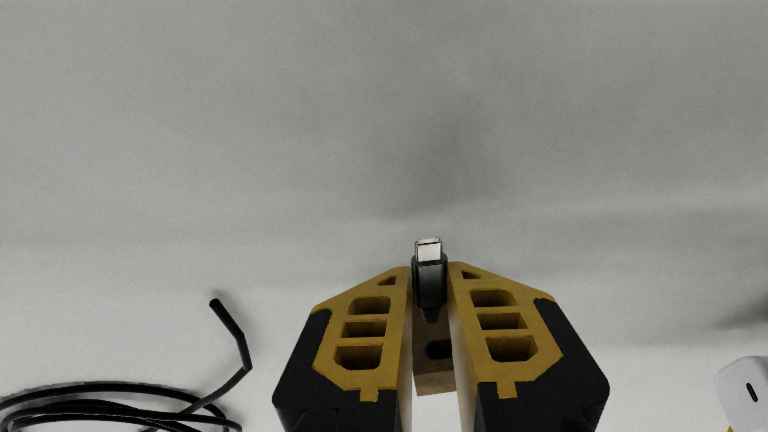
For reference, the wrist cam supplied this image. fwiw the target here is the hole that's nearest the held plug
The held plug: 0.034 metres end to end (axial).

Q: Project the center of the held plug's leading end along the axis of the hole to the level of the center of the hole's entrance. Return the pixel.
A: (434, 351)
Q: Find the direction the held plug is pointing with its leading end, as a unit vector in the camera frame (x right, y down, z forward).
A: [0.08, 0.80, 0.60]
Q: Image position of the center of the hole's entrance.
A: (442, 349)
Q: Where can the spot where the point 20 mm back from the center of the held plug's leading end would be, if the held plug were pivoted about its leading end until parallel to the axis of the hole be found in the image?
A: (428, 289)
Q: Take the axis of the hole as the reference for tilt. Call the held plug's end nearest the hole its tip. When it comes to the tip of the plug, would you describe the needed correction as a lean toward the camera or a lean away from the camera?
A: Away
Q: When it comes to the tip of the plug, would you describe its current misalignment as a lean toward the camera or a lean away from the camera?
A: Toward
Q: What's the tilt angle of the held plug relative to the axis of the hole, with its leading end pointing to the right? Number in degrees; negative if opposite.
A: -2
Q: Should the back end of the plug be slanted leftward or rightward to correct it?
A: It should be slanted leftward.
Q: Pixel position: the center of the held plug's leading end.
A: (431, 318)
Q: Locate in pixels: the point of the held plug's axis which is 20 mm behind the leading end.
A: (429, 275)
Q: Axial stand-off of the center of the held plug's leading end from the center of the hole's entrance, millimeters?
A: 28.0 mm
